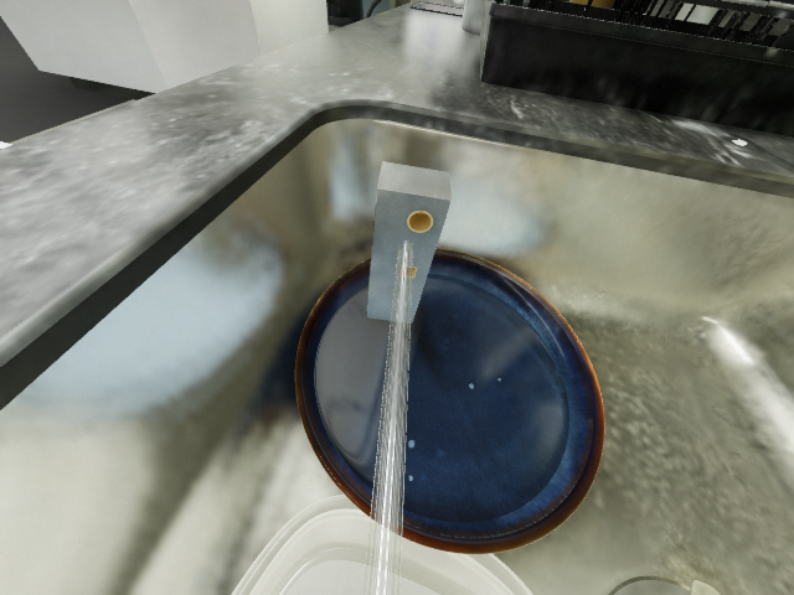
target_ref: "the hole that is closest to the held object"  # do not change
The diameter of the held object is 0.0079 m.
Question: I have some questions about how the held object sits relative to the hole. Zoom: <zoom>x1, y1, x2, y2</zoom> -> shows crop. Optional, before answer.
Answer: <zoom>360, 180, 490, 310</zoom>
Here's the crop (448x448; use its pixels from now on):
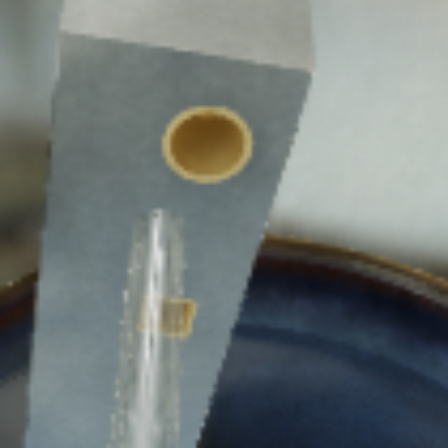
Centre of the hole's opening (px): (207, 145)
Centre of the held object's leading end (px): (159, 230)
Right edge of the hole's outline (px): (244, 146)
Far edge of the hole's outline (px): (205, 176)
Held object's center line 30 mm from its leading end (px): (148, 371)
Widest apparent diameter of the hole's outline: 75 px
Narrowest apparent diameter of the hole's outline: 63 px
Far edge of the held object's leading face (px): (158, 251)
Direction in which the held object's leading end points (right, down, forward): [0.07, -0.73, 0.68]
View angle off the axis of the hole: 35°
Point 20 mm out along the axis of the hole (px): (205, 227)
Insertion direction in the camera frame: [0.07, -0.77, 0.64]
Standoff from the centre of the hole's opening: 18 mm
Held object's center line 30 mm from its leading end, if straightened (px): (148, 381)
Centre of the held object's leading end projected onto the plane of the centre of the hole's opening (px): (164, 158)

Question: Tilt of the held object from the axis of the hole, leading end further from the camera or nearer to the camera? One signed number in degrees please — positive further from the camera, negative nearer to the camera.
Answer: +4

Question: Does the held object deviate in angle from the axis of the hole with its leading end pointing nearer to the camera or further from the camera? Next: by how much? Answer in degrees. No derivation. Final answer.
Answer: Further, 4°

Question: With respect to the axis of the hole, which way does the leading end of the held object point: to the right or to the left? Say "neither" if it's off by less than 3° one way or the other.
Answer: neither

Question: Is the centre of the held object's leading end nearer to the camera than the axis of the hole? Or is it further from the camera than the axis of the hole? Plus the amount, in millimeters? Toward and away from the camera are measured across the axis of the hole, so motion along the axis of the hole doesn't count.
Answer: Further, 3 mm

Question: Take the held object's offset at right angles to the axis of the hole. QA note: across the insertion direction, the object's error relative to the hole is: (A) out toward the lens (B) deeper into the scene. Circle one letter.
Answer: B
